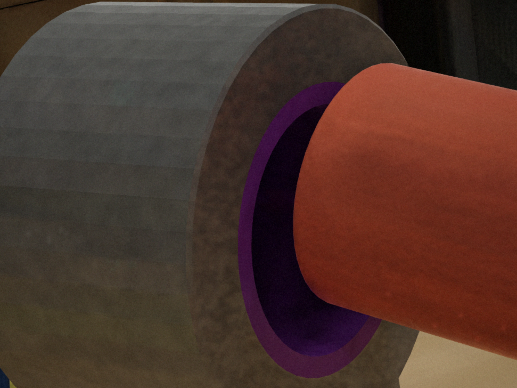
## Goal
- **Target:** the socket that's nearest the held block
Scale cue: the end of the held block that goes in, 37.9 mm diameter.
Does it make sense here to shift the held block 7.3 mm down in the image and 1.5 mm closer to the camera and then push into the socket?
Not yet. Tilt the held block's back end 9 degrees up in the image, pivoting on its leading end. Then make that move, and push it straight in.
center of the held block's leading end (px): (363, 184)
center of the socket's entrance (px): (326, 230)
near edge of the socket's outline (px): (251, 225)
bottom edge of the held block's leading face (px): (336, 305)
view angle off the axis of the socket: 56 degrees
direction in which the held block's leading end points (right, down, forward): [-0.80, -0.22, 0.55]
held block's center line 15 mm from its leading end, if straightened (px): (449, 190)
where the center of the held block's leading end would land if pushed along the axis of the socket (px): (335, 182)
